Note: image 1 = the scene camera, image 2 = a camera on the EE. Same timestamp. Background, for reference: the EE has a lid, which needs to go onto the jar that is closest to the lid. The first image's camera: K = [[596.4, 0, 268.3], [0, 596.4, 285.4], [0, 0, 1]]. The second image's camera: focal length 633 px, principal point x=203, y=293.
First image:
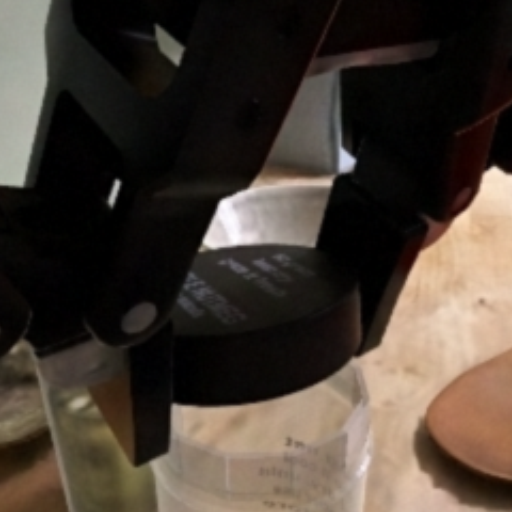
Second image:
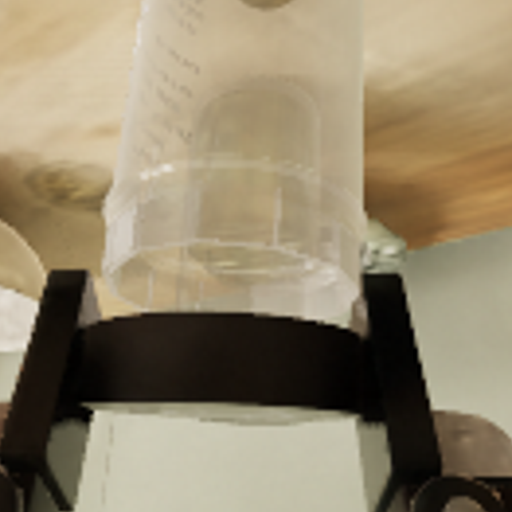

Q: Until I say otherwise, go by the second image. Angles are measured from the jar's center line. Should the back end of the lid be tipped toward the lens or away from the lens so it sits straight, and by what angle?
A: Toward the lens, 7°
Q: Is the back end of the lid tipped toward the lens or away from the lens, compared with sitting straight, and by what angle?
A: Away from the lens, 7°
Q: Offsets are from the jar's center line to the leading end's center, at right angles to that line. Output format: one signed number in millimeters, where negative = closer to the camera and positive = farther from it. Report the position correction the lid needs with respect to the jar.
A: -8.3
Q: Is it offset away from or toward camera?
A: Away
